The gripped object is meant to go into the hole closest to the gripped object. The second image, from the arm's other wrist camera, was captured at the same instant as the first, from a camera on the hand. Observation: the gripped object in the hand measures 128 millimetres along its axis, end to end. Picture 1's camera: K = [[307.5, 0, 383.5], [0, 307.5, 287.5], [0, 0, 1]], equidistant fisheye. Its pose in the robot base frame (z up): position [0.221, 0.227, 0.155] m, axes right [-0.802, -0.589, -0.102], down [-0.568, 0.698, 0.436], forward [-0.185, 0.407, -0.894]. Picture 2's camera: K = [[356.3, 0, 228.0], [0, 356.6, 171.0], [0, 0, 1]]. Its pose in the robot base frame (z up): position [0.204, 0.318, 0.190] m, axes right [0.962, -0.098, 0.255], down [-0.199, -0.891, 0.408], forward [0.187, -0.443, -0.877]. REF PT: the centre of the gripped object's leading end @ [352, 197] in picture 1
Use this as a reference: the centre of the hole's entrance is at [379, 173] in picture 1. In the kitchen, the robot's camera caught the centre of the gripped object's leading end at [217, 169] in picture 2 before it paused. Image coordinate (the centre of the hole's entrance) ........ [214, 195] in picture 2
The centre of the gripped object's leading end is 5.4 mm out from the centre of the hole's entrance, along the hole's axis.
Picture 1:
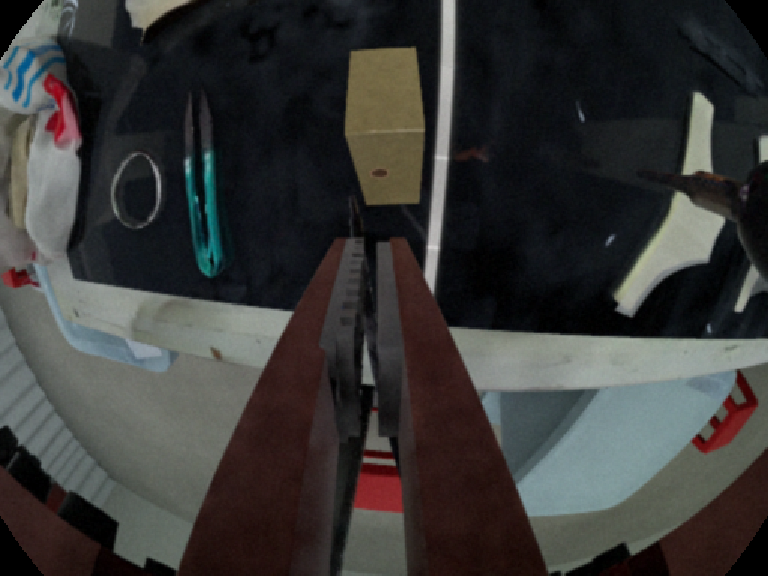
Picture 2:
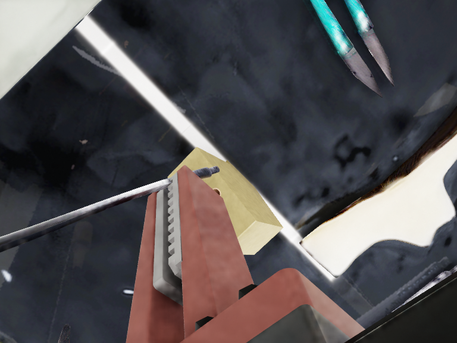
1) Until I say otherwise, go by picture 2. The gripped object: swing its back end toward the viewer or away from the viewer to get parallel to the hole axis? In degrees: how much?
away, 11 degrees
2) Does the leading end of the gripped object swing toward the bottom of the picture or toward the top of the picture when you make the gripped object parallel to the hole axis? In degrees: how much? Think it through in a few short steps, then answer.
Leading end at [217, 169]
50 mm back along its center line: [149, 192]
If it were straight, that would be at [139, 132]
The difference has a component of 51.5 px toward the bottom of the picture
At about 3.38 px/mm, that's 51.5 / 3.38 = 15.2 mm
Its back end leans asin(15.2 / 50) = 18° that way, so its leading end points toward the top of the picture
Answer: down, 18 degrees
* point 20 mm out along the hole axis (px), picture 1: [380, 232]
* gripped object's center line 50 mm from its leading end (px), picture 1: [378, 345]
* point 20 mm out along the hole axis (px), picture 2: [190, 187]
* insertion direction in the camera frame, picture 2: [0.44, 0.21, 0.87]
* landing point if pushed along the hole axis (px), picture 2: [223, 171]
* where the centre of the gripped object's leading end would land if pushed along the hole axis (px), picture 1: [352, 182]
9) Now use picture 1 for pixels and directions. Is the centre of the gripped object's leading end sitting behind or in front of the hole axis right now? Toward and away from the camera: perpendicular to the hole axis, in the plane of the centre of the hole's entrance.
behind
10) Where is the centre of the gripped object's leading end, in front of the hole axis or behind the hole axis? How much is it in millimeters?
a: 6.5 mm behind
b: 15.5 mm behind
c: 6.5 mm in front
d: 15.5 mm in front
a
